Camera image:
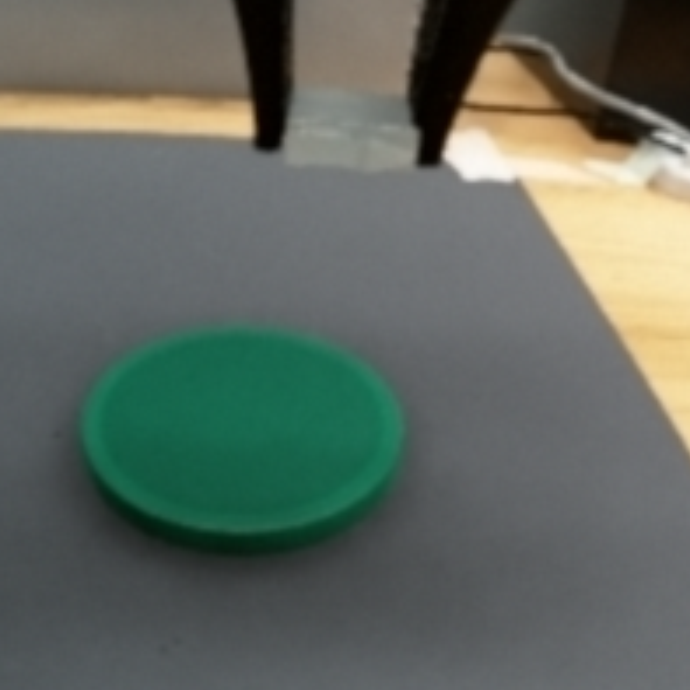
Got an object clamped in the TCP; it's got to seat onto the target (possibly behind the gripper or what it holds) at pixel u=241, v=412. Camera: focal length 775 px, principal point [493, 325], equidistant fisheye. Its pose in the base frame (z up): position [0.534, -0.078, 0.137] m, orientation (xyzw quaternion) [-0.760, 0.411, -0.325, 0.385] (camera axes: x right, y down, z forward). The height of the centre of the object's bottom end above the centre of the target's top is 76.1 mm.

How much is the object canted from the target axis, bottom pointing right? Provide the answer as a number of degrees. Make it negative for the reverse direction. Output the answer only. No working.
0

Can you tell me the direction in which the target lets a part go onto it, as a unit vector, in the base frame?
[0.00, 0.00, -1.00]

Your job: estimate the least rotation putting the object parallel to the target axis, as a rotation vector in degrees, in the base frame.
[-2, 3, 0]

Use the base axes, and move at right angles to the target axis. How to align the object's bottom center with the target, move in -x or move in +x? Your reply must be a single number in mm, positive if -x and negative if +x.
9.1

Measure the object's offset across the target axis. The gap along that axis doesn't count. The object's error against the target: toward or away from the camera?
Toward

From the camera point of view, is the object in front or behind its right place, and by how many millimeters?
In front, 5.9 mm

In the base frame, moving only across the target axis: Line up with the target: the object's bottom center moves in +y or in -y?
+y

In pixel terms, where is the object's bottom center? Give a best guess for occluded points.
[348, 146]

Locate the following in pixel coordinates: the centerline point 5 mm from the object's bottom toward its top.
[351, 125]

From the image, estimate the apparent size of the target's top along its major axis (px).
323 px

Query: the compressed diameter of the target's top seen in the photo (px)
206 px

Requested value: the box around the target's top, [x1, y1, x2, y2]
[80, 326, 402, 532]

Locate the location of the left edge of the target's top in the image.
[83, 404]

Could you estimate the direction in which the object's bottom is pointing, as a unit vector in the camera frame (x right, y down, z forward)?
[-0.19, 0.82, 0.54]

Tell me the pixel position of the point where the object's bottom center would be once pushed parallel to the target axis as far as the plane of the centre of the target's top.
[323, 429]

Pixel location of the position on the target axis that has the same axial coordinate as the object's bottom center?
[249, 131]
